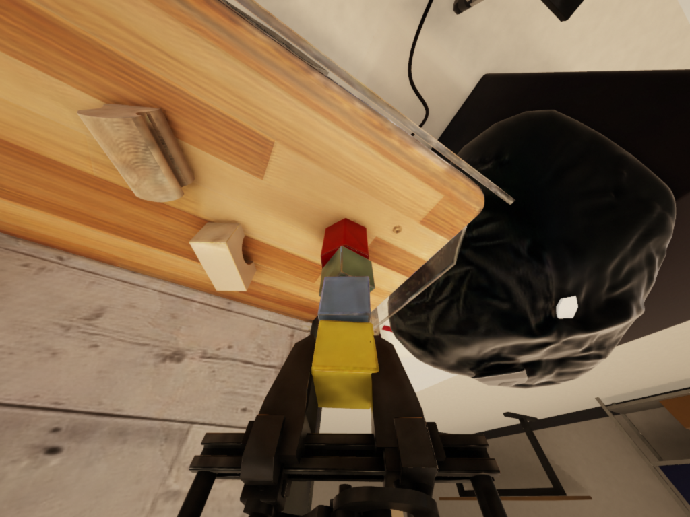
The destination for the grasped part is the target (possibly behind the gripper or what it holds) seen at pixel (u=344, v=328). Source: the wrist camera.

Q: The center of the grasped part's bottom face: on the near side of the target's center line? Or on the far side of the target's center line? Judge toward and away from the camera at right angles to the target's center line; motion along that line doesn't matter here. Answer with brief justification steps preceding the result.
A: Leading end at [344, 339], target at [344, 328]
Gap along the axis ≈ 5.6 mm
Pushed straight on, it lands at [344, 330]
Its miss has a component of 1.8 px to the far side
Scale that way ≈ 0.9 px/mm
Offset = 1.8 / 0.9 = 2.0 mm
Answer: far side

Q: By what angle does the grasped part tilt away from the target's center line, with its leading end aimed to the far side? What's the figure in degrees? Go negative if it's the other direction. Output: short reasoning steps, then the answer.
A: If it were straight, the grasped part would be seen about 62° from end-on
It's seen about 48° from end-on
Its tail end leans 62 - 48 = 14° to the near side, so its leading end points to the far side
Answer: +14

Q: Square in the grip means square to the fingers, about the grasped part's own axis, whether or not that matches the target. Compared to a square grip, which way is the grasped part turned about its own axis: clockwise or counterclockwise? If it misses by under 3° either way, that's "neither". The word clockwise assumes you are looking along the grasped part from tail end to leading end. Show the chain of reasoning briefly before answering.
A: Across its leading end, its midline runs from [318, 337] to [369, 340]
Square in the fingers, that would run from [318, 340] to [369, 338]
So it's rolled about 8° clockwise
Answer: clockwise
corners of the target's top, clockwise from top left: [317, 314], [371, 313], [367, 340], [321, 341]
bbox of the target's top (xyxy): [317, 313, 371, 341]
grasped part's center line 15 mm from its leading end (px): [344, 362]
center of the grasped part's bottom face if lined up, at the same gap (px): [344, 337]
